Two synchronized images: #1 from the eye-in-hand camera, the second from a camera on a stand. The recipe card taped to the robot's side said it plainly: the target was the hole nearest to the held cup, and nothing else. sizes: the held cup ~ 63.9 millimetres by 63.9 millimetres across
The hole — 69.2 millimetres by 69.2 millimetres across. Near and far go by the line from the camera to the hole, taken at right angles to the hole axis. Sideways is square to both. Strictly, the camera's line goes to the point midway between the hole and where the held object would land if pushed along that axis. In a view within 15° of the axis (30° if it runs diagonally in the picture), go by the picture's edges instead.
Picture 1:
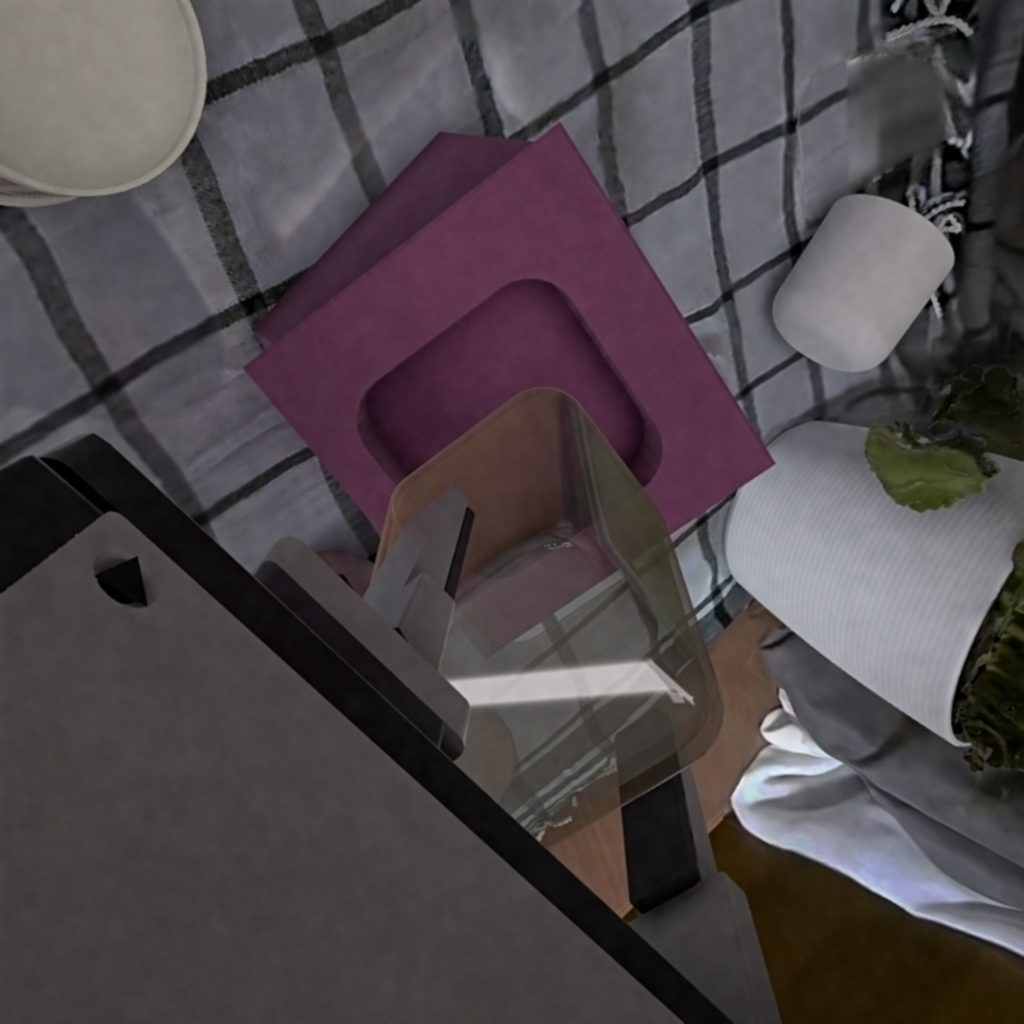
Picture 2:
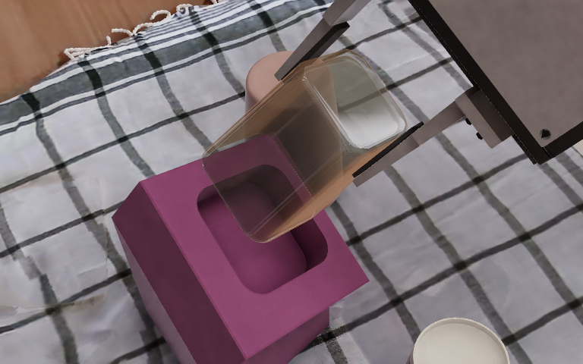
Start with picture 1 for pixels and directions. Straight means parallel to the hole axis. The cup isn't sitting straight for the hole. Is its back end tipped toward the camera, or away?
Away
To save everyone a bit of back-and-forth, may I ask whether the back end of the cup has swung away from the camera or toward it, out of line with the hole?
Away
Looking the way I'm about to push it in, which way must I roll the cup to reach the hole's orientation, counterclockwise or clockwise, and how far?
Clockwise, 2°.
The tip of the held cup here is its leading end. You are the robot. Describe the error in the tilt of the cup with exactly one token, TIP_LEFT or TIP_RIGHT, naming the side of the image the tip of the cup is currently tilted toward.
TIP_RIGHT
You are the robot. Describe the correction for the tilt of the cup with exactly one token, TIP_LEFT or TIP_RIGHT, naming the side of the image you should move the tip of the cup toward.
TIP_LEFT
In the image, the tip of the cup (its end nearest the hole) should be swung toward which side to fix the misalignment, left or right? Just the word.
left
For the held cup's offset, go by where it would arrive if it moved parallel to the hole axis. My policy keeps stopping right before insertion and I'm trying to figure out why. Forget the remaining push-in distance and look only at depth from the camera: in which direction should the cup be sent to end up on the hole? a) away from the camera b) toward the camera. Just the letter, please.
b
